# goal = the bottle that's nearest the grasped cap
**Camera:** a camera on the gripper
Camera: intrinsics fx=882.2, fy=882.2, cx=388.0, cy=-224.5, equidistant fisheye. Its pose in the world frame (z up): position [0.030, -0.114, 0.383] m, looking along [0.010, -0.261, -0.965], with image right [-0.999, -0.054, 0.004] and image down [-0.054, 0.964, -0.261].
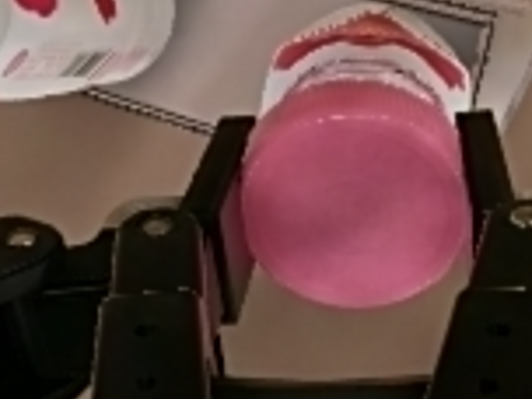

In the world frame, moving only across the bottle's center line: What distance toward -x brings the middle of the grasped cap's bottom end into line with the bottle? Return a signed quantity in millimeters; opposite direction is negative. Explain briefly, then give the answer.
Move to the right ≈ -0.4 mm, along [-1.00, -0.05, 0.00]
Move toward the bottom of the picture ≈ -0.4 mm, along [-0.05, 1.00, 0.00]
x: -0.4 × -1.0 + -0.4 × -0.05 = 0.4 mm
So: -0.4
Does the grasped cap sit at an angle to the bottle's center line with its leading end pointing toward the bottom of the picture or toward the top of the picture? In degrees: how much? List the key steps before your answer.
Leading end at (356, 185)
10 mm back along its center line: (353, 211)
If it were straight, that would be at (354, 196)
The difference has a component of 15.6 px toward the bottom of the picture
At about 5.74 px/mm, that's 15.6 / 5.74 = 2.7 mm
Its back end leans asin(2.7 / 10) = 16° that way, so its leading end points toward the top of the picture
So: 16° up
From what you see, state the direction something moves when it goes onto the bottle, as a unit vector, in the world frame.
[0.00, 0.00, -1.00]
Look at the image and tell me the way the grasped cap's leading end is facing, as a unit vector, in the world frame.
[0.00, -0.27, -0.96]
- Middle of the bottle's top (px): (358, 158)
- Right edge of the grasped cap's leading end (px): (473, 184)
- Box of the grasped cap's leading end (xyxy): [239, 78, 473, 279]
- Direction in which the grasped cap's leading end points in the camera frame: [0.01, -0.01, 1.00]
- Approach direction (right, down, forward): [0.00, 0.26, 0.97]
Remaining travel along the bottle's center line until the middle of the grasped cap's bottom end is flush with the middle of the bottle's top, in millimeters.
Can't tell exactly from nearly end-on: probably 11 to 30 mm. A look from the side would settle it.
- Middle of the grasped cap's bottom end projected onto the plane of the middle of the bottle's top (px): (360, 160)
